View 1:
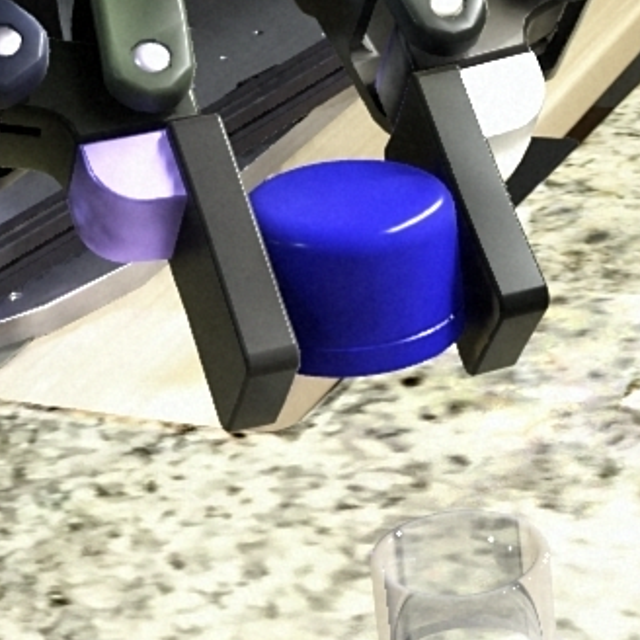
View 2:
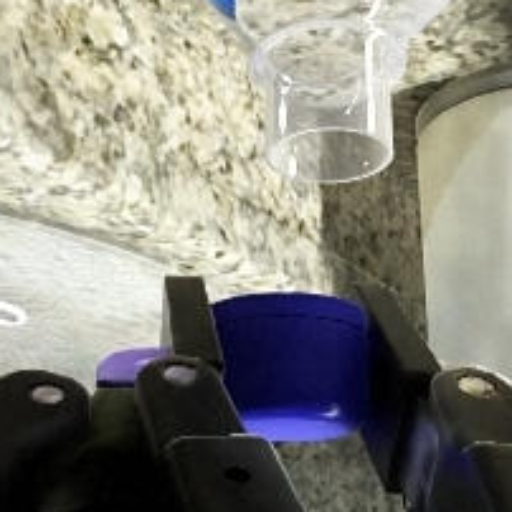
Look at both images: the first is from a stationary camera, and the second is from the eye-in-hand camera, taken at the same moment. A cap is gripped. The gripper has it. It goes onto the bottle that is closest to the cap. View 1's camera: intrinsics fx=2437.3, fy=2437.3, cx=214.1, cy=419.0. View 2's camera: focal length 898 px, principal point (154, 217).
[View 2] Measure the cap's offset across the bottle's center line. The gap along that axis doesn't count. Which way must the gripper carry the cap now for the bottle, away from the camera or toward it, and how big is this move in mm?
Away from the camera, 7 mm.

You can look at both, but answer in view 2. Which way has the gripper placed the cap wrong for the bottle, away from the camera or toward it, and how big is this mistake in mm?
Toward the camera, 7 mm.

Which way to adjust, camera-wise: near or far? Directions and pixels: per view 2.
Far.

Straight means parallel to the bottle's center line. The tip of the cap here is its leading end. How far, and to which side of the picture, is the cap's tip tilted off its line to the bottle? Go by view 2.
1.6° to the left

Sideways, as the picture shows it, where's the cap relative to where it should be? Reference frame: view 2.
Too far left
